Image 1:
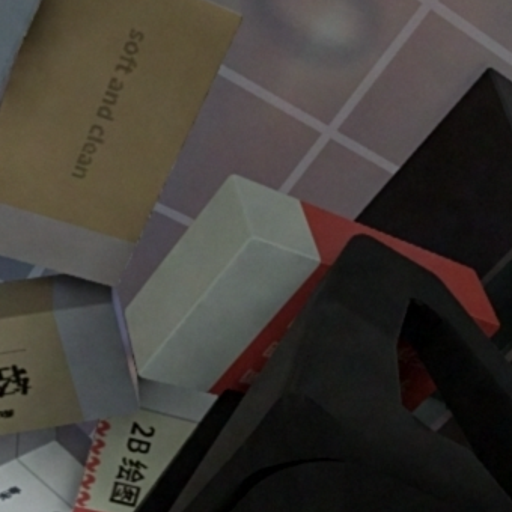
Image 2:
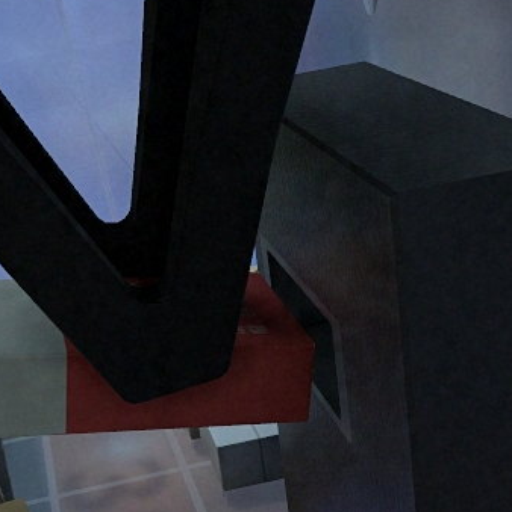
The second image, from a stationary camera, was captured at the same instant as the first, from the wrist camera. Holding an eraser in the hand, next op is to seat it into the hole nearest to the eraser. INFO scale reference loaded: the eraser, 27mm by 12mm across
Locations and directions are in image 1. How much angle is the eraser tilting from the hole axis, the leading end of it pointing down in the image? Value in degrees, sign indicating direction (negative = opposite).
-6

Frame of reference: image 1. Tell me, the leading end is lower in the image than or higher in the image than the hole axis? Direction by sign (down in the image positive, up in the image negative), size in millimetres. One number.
+1.9

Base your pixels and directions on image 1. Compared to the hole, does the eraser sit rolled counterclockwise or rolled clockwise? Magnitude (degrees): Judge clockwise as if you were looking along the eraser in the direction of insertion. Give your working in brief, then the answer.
Across its leading end, its midline runs from (377,407) to (489,296)
Matched to the hole, that would run from (377,408) to (489,296)
So it's rolled about 0°
So: 0°

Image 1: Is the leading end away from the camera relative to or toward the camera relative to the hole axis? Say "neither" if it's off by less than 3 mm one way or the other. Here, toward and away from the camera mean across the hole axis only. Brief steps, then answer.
Image 1: leading end at (431,354), hole at (459,354)
Image 2: leading end at (283,341), hole at (301,328)
Let g be the gap along the axis, d the offset away from image 1's camera, and s the offset downward in image 1
s ≈ 1.9 mm
In image 1 it looks 3.8 mm out along the axis: 0.82 g + 0.57 d = 3.8
In image 2 it looks 1.3 mm across the axis (down is positive): 1.0 d - 0.09 s = 1.3
Solving: g = 3.6 mm, d = 1.5 mm
So: neither

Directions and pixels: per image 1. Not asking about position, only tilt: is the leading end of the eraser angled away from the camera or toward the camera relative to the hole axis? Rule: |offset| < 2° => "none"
away

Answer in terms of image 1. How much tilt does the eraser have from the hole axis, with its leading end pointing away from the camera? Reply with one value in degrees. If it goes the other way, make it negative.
+9

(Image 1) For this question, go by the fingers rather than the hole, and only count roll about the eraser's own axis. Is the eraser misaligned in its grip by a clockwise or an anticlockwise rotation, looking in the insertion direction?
Clockwise

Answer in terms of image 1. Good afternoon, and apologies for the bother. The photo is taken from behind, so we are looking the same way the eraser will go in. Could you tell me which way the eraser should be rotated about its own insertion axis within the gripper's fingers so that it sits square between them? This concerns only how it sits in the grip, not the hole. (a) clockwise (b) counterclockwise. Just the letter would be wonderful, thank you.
b
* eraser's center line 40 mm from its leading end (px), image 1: (209,284)
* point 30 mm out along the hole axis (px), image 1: (298,276)
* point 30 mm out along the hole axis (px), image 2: (106,369)
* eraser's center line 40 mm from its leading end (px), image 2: (12,351)
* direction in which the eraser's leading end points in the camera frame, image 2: [0.99, -0.01, 0.14]
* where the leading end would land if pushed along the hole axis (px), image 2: (306,336)
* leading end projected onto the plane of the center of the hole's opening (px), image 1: (449,362)
